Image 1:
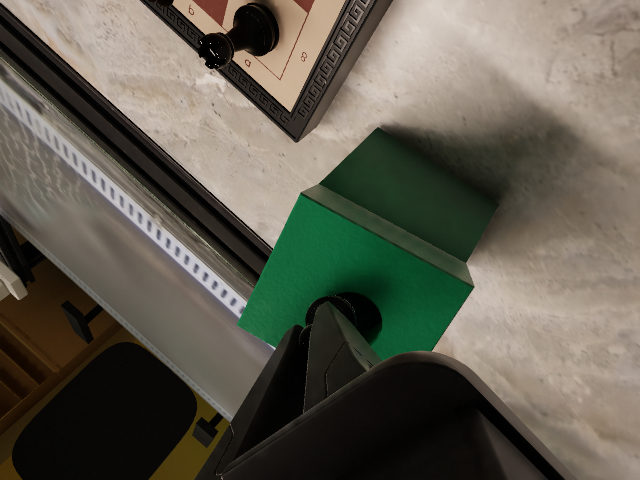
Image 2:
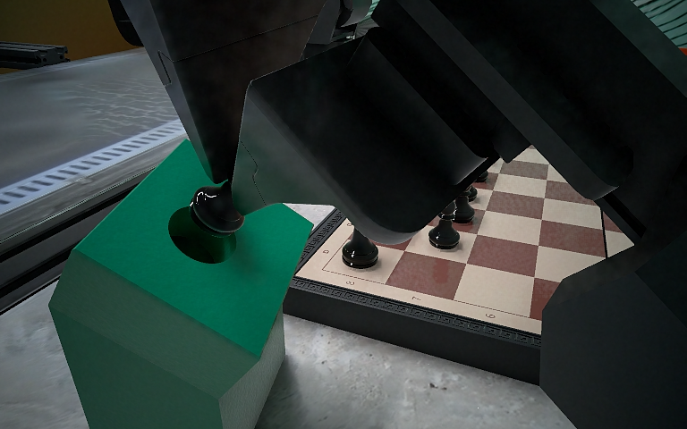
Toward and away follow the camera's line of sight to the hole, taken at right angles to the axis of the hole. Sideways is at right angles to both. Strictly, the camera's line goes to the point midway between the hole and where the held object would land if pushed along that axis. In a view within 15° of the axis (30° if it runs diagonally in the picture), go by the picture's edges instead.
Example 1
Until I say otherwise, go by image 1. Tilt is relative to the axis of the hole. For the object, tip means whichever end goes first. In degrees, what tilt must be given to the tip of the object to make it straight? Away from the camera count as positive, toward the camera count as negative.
-5.1°
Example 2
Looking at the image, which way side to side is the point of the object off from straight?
Right
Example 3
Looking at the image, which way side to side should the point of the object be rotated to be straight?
Left
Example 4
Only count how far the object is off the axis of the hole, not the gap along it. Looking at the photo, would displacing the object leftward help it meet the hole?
No
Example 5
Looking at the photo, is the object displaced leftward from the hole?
Yes
